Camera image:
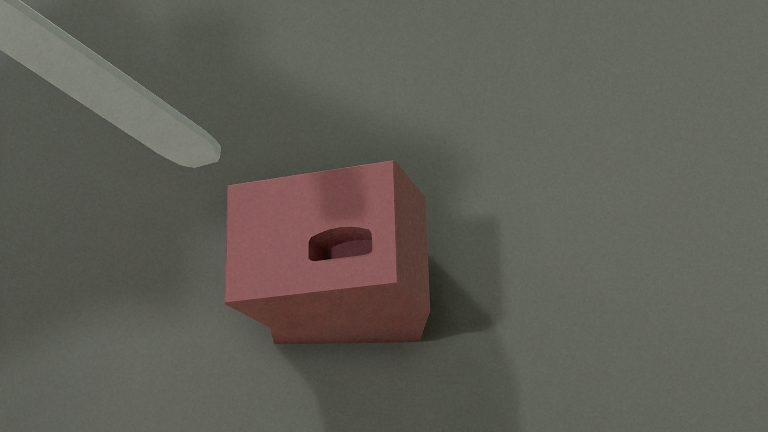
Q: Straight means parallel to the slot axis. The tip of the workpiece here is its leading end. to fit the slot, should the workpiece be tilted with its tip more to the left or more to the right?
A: left
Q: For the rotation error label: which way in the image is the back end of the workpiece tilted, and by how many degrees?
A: Left, 11.5°
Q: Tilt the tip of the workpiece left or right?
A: Left
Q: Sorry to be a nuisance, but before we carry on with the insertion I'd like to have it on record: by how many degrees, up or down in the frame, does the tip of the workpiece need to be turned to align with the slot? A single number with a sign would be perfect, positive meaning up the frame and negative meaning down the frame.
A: +5.7°
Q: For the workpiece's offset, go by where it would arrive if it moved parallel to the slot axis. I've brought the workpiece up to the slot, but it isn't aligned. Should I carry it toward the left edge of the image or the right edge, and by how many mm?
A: The right edge, 6.9 mm
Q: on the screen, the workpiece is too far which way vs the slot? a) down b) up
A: b
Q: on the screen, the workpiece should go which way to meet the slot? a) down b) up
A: a
